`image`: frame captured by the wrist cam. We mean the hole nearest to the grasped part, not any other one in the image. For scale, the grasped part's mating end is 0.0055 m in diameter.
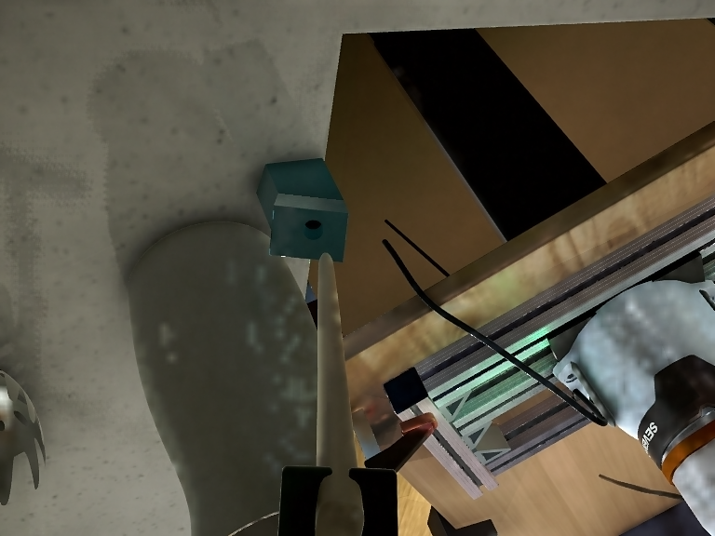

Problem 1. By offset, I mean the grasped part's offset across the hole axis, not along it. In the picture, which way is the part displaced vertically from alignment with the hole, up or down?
Down
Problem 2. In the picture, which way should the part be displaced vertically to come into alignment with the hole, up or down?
Up
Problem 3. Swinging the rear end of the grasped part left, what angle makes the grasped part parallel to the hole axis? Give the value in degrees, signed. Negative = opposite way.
0
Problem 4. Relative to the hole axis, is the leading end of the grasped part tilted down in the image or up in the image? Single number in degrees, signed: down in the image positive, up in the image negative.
0
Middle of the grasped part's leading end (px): (325, 255)
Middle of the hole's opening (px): (313, 230)
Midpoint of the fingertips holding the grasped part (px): (335, 490)
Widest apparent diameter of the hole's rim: 20 px
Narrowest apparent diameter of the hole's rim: 20 px
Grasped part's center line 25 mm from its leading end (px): (326, 267)
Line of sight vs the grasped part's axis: 10°
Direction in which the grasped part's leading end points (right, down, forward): [-0.05, -0.18, 0.98]
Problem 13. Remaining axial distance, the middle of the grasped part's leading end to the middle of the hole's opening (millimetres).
Unclear when looking along the axis: roughly 1 to 35 mm. A side view would settle it.
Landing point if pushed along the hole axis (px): (324, 248)
